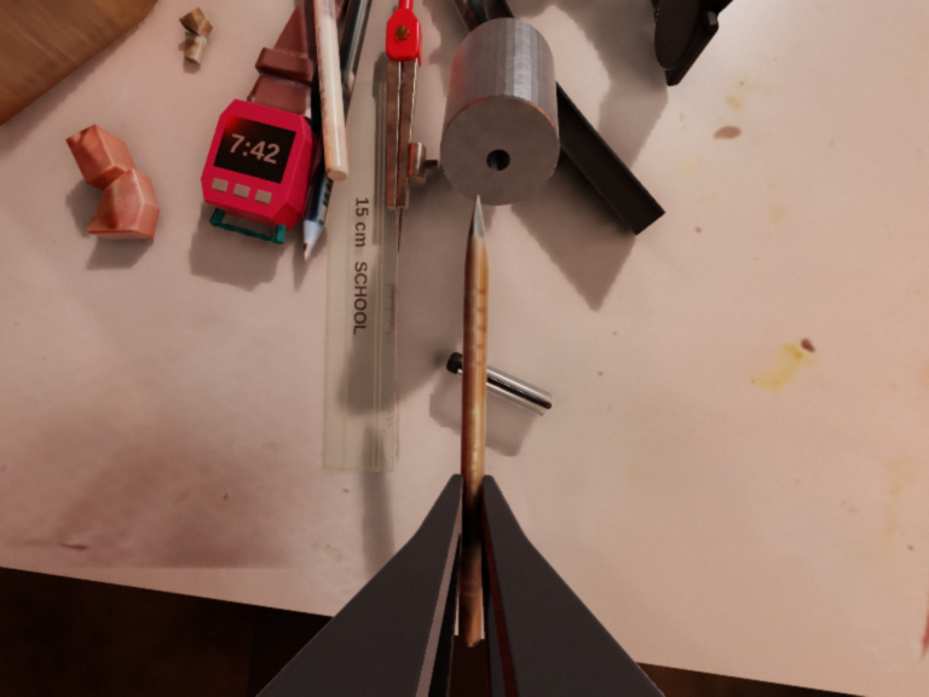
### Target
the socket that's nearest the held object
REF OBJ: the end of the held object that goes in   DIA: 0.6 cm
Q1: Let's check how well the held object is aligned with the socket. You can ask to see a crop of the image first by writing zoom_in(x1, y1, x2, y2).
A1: zoom_in(400, 100, 610, 310)
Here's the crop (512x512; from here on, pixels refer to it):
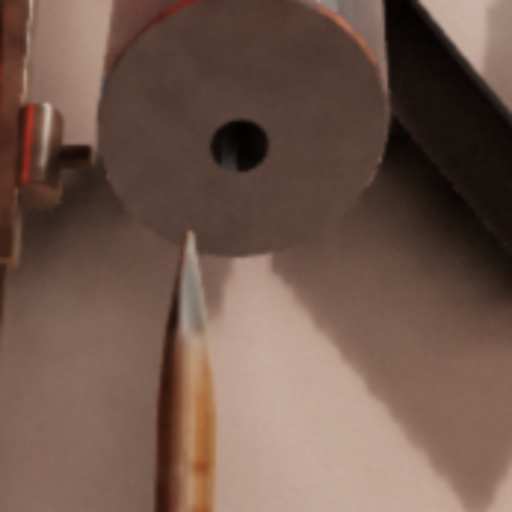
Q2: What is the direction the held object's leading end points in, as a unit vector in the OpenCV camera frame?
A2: [0.02, -1.00, -0.07]
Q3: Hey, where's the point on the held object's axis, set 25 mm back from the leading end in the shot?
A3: (184,447)
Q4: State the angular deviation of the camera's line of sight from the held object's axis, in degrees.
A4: 69°
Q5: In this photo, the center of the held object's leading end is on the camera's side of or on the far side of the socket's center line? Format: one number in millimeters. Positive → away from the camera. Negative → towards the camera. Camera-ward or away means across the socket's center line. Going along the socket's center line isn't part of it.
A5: -0.5
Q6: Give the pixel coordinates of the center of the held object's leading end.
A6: (188,232)
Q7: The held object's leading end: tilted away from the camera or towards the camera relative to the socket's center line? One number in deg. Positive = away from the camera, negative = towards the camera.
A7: -26
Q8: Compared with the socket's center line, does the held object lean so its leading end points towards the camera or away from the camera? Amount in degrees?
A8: towards, 26°
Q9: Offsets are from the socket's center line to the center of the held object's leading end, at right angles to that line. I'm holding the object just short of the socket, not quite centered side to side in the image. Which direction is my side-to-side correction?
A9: Rightward.
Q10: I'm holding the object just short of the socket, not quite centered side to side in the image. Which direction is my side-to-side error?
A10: Leftward.
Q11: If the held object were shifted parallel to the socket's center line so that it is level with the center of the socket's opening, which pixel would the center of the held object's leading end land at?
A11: (195,141)
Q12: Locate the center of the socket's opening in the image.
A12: (239,146)
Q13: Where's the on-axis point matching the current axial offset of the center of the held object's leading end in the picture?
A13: (235,237)
